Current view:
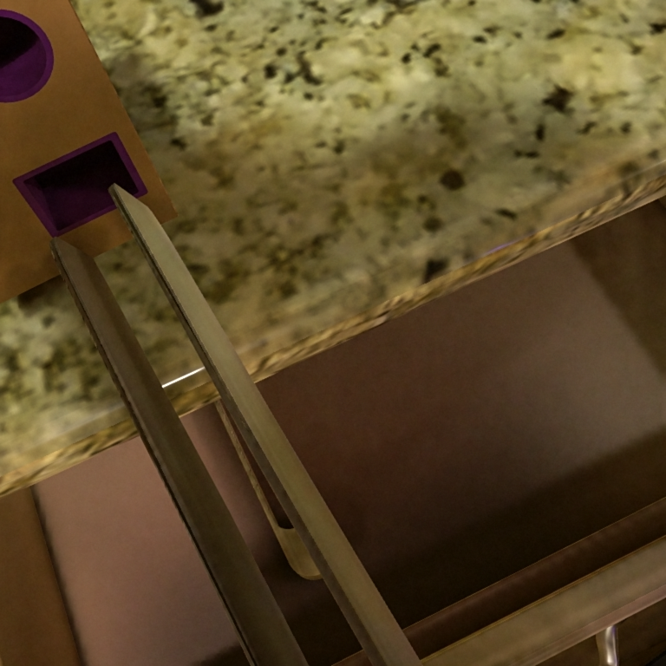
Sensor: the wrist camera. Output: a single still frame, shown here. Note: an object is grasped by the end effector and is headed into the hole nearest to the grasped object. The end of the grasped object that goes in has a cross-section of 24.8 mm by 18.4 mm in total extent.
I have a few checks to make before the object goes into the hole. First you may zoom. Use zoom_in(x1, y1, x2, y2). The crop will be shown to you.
zoom_in(0, 60, 410, 470)
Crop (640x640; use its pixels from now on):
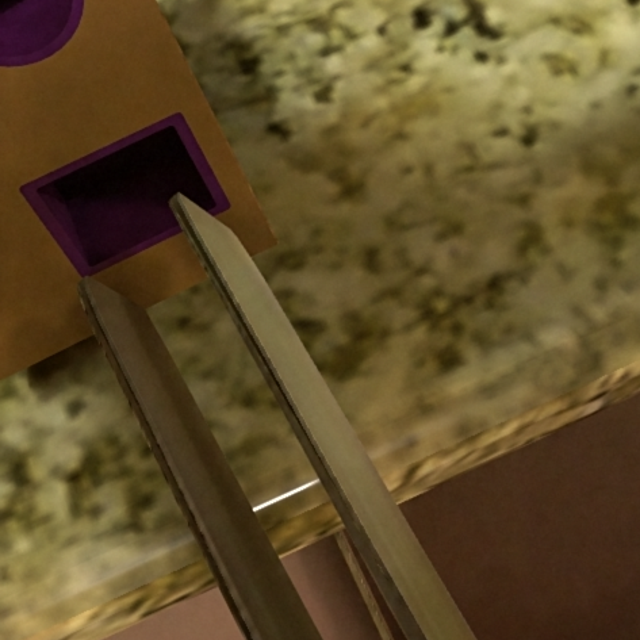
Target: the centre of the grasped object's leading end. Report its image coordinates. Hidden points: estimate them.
(155, 256)
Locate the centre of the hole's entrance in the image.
(130, 198)
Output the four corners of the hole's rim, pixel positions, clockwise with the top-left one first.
(35, 189), (172, 124), (217, 206), (90, 267)
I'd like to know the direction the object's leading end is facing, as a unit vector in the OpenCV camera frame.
[-0.50, -0.72, 0.48]
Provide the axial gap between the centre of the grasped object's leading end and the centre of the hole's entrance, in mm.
12.7 mm
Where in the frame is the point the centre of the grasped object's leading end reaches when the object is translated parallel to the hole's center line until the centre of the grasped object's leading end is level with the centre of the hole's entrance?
(138, 216)
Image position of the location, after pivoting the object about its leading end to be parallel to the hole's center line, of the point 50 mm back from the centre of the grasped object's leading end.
(237, 447)
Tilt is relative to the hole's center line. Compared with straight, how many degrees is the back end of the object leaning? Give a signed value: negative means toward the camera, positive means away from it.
+7°
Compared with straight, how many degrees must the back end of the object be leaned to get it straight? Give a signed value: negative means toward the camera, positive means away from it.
-7°
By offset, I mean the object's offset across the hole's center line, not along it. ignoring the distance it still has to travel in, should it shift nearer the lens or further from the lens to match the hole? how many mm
nearer the lens, 4.3 mm
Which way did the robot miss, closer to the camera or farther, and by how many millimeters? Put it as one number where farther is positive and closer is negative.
+4.3 mm
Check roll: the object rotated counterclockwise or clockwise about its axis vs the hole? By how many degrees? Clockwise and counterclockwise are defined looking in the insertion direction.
Counterclockwise, 19 degrees
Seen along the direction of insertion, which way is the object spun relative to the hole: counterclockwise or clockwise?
It's spun counterclockwise.
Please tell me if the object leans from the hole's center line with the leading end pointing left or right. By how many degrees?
Left, 4 degrees
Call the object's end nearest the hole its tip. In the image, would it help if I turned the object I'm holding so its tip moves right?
Yes
